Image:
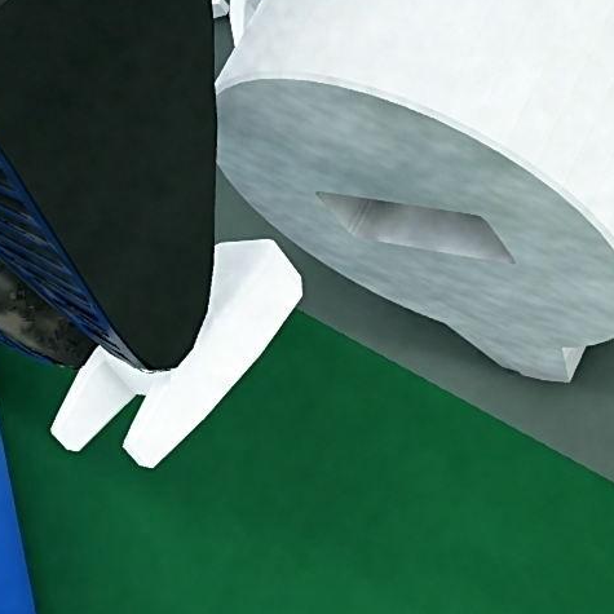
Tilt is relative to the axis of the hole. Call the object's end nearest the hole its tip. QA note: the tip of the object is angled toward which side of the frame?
Right

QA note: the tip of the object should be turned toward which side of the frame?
Left

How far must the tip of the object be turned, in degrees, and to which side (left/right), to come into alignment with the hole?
14 degrees, left

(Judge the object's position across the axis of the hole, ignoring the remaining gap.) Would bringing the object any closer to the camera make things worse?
Yes

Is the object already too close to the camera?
Yes

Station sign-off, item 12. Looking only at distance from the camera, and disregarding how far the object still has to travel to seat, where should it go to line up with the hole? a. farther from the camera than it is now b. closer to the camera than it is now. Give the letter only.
a

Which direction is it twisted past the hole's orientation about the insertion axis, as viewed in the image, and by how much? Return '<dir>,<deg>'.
counterclockwise,18

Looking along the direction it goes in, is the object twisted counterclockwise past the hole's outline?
Yes.

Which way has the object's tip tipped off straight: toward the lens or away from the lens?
Away from the lens, by 8°.

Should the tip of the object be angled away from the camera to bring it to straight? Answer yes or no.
no

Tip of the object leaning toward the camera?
No

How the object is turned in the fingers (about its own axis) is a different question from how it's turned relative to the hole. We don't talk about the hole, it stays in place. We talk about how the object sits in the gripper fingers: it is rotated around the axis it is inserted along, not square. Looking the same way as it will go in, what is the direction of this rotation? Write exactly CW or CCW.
CW

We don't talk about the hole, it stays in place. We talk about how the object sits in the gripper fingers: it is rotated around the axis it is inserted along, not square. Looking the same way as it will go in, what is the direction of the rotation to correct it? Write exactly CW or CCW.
CCW

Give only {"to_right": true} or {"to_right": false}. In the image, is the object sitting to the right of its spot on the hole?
{"to_right": false}

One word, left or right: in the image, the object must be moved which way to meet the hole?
right
